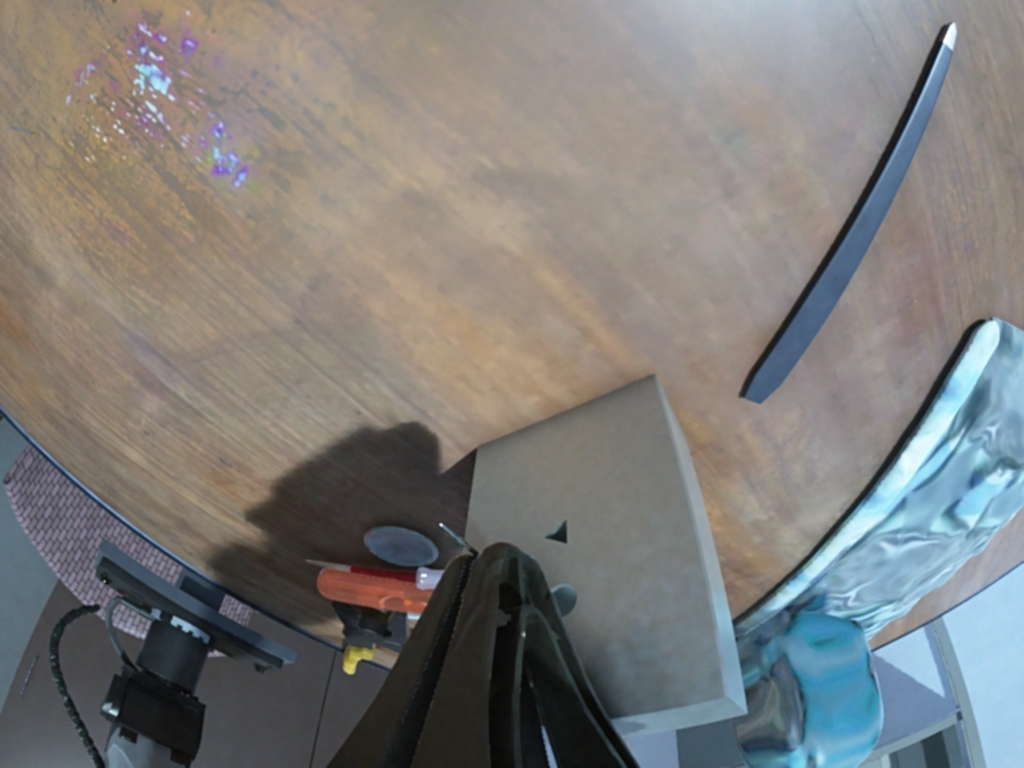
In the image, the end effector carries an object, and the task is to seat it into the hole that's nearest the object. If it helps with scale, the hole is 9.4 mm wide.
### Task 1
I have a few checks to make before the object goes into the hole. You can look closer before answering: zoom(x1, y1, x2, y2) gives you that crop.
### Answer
zoom(360, 430, 620, 690)
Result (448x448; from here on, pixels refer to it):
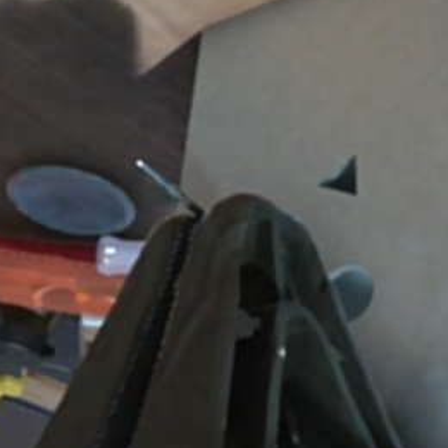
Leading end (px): (269, 267)
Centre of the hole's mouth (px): (344, 294)
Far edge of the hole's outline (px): (323, 279)
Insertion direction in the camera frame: [0.53, 0.68, 0.51]
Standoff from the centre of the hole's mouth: 21.8 mm
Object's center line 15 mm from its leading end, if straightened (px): (196, 211)
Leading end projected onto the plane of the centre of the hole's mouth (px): (351, 326)
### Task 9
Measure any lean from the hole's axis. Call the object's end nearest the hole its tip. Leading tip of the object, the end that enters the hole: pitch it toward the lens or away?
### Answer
Away
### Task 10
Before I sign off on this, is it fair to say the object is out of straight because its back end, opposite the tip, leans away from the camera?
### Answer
Yes
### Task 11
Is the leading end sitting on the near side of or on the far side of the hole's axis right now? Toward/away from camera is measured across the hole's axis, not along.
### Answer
Near side
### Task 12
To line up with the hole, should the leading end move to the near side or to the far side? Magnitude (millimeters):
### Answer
Far side, 4.4 mm
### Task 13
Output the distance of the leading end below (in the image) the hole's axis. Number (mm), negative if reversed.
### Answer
3.1
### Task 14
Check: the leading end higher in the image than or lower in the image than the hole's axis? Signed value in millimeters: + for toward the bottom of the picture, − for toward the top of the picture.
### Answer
3.1
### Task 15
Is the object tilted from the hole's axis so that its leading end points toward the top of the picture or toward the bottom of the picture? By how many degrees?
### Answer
Down, 0.5 deg
